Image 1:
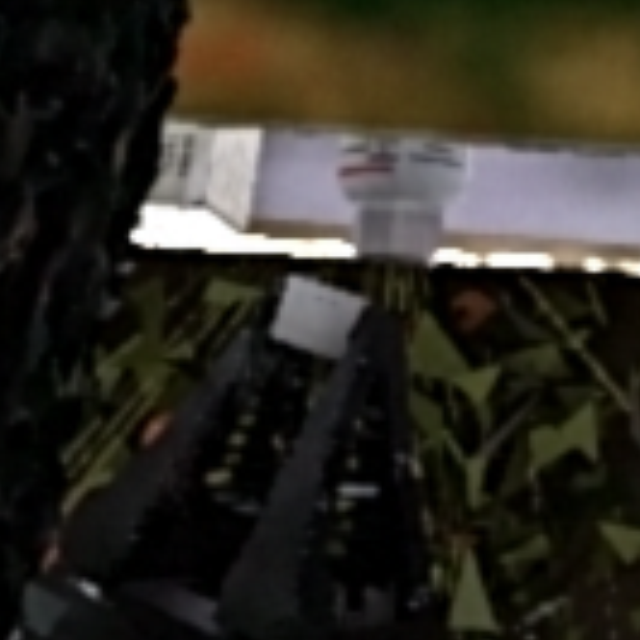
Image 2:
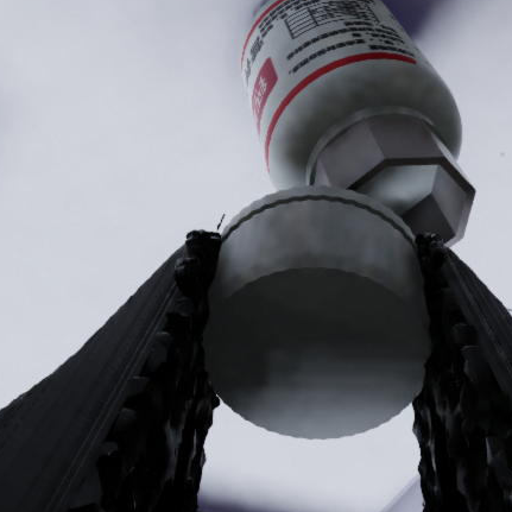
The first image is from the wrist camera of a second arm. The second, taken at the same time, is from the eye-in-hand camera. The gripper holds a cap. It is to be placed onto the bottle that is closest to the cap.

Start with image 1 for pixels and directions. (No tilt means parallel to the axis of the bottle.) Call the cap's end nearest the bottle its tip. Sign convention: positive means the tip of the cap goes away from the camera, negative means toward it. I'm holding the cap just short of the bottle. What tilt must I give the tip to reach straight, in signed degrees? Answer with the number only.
4
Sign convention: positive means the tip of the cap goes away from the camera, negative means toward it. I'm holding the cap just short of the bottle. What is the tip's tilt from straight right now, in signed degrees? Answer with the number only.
-4
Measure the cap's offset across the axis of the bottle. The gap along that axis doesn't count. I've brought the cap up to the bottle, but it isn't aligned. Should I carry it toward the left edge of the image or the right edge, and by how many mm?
The right edge, 12 mm
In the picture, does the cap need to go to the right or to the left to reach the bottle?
It needs to go to the right.
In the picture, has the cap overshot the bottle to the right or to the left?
It has overshot to the left.
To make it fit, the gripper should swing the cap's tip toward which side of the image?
Left
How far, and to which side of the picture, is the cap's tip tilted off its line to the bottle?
14° to the right
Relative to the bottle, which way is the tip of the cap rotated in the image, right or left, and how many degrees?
Right, 14 degrees
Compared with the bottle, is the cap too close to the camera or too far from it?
Too far
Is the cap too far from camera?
Yes
